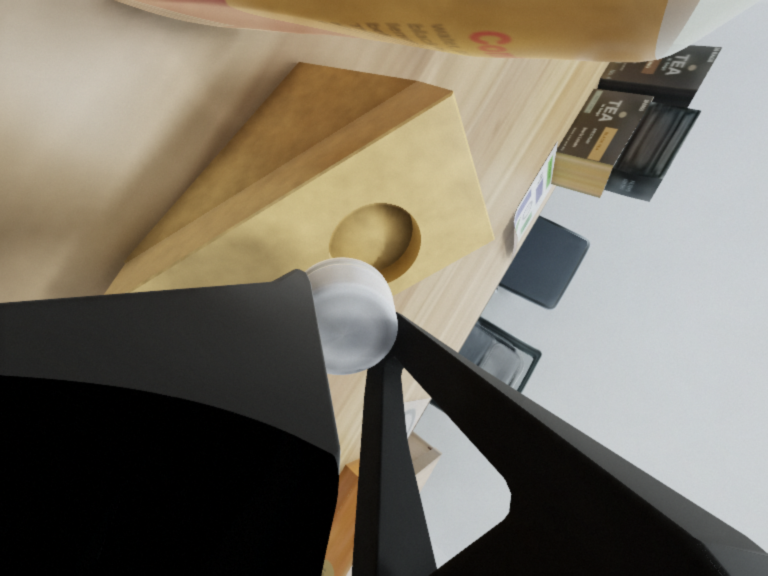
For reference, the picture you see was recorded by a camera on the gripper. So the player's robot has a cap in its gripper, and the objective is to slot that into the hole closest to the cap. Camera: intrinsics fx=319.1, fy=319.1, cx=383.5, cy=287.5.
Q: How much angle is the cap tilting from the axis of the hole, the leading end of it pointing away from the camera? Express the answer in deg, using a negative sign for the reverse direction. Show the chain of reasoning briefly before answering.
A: Leading end at (342, 303)
10 mm back along its center line: (343, 321)
If it were straight, that would be at (347, 326)
The difference has a component of 5.2 px nearer to the camera
At about 2.65 px/mm, that's 5.2 / 2.65 = 2.0 mm
Its rear end leans asin(2.0 / 10) = 12° that way, so its leading end points further from the camera
So: 12

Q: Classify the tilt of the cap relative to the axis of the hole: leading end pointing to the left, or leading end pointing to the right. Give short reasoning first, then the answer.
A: Leading end at (342, 303)
10 mm back along its center line: (343, 321)
If it were straight, that would be at (347, 326)
The difference has a component of 2.0 px to the left
At about 3.67 px/mm, that's 2.0 / 3.67 = 0.5 mm
Its rear end leans asin(0.5 / 10) = 3° that way, so its leading end points to the right
So: right
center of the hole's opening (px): (376, 248)
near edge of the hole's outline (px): (364, 205)
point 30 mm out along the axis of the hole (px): (400, 300)
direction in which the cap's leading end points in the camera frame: [-0.15, -0.45, 0.88]
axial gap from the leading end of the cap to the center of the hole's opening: 23.1 mm
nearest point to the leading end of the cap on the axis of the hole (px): (394, 286)
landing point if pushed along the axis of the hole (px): (332, 262)
